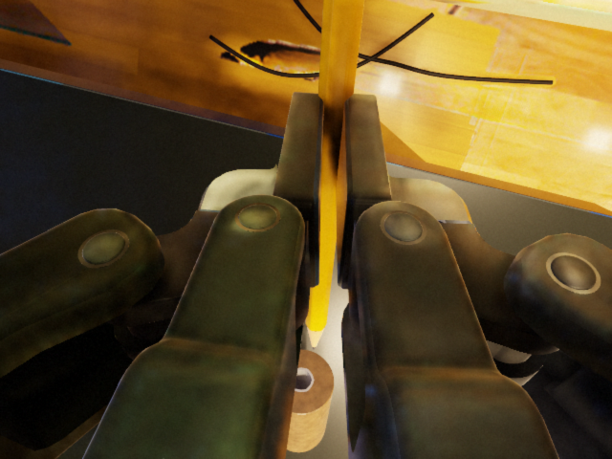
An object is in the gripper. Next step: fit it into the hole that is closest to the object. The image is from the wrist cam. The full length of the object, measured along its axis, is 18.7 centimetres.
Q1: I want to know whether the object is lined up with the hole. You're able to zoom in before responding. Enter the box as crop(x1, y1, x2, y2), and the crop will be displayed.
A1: crop(260, 280, 370, 390)
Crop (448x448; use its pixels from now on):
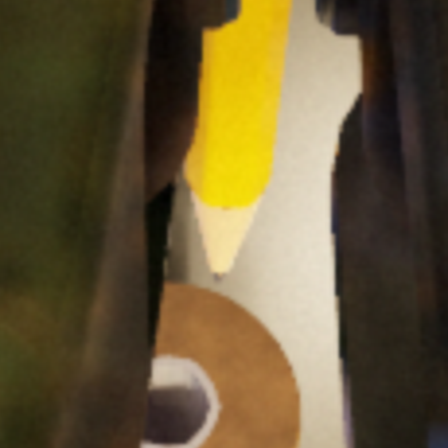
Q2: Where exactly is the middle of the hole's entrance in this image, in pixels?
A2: (167, 405)
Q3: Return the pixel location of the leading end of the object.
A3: (218, 281)
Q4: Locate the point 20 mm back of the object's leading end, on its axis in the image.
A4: (229, 153)
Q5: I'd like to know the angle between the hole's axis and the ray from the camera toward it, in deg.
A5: 24°
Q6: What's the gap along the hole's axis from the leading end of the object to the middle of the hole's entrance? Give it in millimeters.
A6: 8.9 mm
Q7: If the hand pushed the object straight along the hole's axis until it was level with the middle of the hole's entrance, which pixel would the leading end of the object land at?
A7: (214, 326)
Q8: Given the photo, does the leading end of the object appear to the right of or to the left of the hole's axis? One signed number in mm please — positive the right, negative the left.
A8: 3.9
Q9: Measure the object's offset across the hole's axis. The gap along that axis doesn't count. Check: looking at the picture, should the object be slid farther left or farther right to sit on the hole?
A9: Farther left
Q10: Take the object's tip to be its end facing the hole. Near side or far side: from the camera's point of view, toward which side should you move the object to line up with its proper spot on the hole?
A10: Near side
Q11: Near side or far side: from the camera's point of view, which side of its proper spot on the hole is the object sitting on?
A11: Far side
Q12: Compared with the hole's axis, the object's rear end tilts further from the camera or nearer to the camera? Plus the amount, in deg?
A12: Further, 4°
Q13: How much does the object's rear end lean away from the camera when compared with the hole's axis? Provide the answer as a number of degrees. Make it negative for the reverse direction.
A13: 4
